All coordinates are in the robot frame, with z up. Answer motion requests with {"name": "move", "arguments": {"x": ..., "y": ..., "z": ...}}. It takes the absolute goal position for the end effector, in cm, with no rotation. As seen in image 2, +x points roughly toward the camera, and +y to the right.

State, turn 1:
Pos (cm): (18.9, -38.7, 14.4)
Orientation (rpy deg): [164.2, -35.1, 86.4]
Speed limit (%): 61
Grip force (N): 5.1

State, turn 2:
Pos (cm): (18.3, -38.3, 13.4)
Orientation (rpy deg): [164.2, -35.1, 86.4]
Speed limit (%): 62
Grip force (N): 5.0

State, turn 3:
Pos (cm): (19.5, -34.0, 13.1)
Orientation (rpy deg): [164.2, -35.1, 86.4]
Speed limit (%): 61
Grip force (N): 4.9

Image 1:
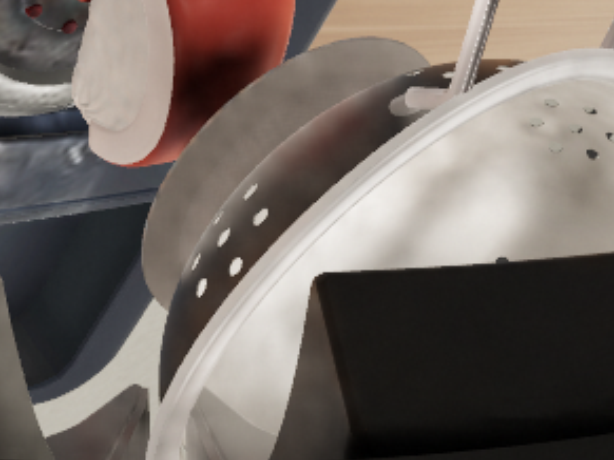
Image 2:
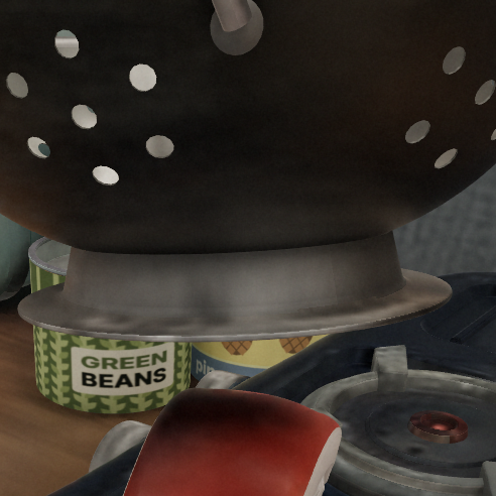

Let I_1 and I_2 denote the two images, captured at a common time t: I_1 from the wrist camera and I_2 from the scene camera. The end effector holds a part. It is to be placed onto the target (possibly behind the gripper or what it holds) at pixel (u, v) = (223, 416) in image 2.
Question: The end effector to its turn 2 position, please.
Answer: {"name": "move", "arguments": {"x": 18.3, "y": -38.3, "z": 13.4}}
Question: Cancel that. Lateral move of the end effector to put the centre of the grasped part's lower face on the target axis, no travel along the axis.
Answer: {"name": "move", "arguments": {"x": 19.1, "y": -34.0, "z": 13.1}}
